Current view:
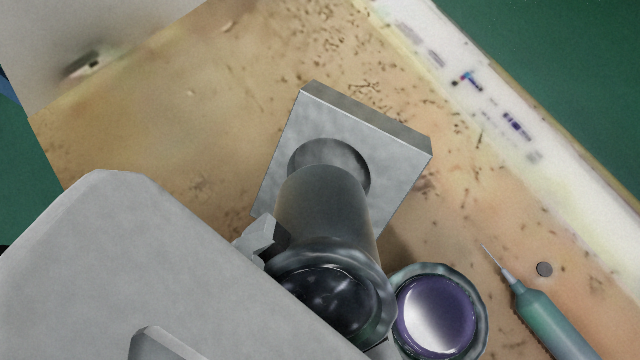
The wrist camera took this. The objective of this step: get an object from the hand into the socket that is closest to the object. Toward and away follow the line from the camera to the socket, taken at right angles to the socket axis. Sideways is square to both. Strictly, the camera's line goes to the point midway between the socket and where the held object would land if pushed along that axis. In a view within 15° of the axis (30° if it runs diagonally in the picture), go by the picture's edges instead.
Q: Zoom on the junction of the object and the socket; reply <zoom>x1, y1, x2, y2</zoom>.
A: <zoom>190, 60, 460, 330</zoom>
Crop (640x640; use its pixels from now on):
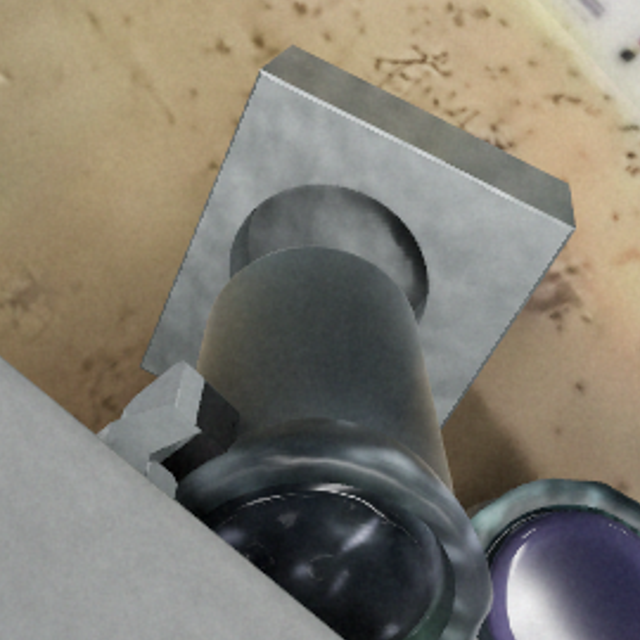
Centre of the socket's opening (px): [326, 281]
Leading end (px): [311, 336]
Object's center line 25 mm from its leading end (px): [311, 385]
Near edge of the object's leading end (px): [350, 250]
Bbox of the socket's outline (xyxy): [229, 184, 427, 368]
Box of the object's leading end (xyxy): [210, 243, 413, 420]
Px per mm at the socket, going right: 3.4
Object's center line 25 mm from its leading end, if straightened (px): [290, 383]
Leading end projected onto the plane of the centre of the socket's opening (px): [323, 309]

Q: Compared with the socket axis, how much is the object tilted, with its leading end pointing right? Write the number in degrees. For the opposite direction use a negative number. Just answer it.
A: -12

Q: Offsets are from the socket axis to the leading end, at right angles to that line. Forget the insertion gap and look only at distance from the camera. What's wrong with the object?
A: Too far from the camera.

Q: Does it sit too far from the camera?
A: Yes.
